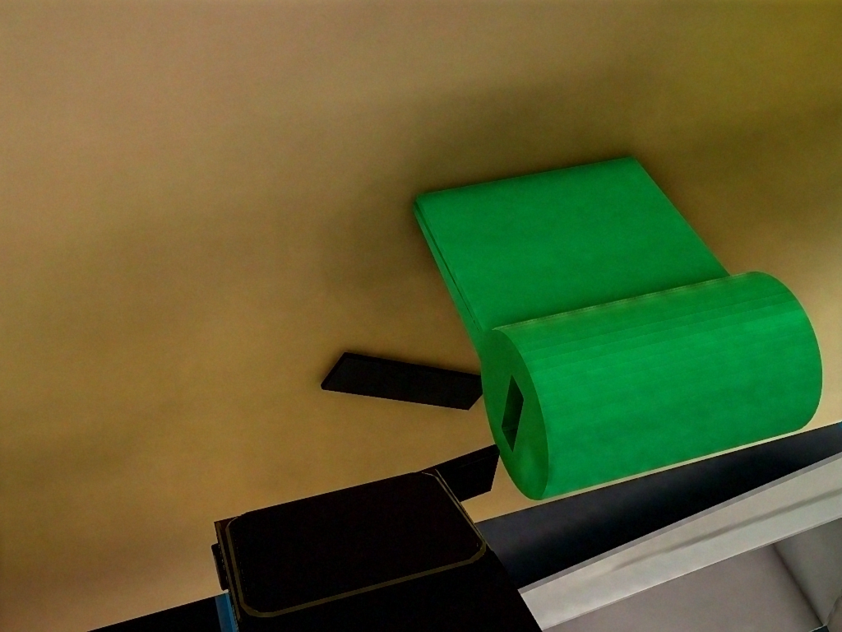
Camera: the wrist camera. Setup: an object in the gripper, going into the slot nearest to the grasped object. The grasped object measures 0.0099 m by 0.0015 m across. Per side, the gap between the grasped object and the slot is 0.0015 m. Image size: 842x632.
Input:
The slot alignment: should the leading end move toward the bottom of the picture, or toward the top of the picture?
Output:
Up
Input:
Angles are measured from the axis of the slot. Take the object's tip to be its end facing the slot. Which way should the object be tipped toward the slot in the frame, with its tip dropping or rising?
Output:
dropping
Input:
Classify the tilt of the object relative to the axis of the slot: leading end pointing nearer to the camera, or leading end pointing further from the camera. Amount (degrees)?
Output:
3 degrees further
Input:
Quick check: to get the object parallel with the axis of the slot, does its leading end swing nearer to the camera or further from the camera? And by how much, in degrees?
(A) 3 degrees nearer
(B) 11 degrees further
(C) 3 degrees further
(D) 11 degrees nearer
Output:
A
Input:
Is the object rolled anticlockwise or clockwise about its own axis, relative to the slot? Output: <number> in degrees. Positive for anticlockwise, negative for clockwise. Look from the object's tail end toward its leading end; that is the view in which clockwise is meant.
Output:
-2
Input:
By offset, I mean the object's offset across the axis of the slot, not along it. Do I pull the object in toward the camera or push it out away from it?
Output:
Push it out away from the camera, 3.2 mm.
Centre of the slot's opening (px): (512, 414)
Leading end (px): (493, 467)
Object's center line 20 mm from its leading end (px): (354, 518)
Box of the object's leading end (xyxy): [486, 443, 500, 490]
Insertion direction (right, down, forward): [0.95, -0.20, 0.24]
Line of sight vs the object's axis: 71 degrees
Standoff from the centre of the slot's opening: 5.5 mm
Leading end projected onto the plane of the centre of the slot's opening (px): (531, 458)
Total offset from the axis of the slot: 7.2 mm
